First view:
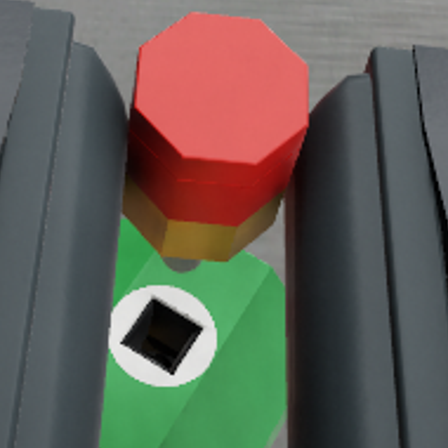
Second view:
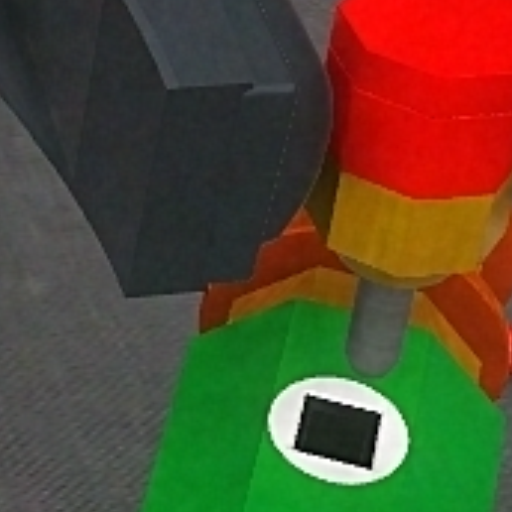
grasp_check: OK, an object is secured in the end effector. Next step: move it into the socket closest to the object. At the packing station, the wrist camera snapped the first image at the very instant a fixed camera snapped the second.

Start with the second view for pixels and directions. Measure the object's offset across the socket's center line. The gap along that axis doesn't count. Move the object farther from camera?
Yes
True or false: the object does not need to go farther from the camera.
False
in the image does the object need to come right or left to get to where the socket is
left
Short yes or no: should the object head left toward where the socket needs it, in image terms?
Yes
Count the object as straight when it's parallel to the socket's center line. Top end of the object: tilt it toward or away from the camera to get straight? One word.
toward
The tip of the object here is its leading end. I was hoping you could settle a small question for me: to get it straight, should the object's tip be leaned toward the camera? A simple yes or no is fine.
No
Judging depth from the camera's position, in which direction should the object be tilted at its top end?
Toward the camera's position
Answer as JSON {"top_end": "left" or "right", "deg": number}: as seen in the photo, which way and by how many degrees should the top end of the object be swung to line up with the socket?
{"top_end": "right", "deg": 2.6}
